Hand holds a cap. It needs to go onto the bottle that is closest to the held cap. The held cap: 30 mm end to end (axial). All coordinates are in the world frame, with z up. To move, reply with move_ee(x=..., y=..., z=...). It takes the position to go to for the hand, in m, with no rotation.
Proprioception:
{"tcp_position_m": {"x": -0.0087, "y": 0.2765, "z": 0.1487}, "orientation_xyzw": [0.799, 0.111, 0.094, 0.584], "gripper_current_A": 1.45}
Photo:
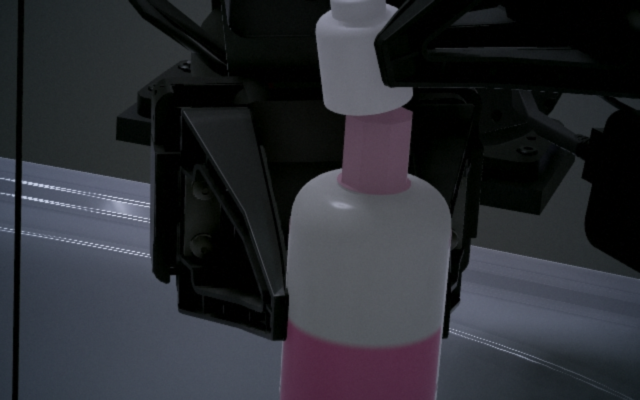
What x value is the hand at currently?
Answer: -0.0087

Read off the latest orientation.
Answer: [0.799, 0.111, 0.094, 0.584]

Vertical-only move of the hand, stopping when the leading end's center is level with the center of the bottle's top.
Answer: move_ee(x=-0.0087, y=0.2765, z=0.1441)
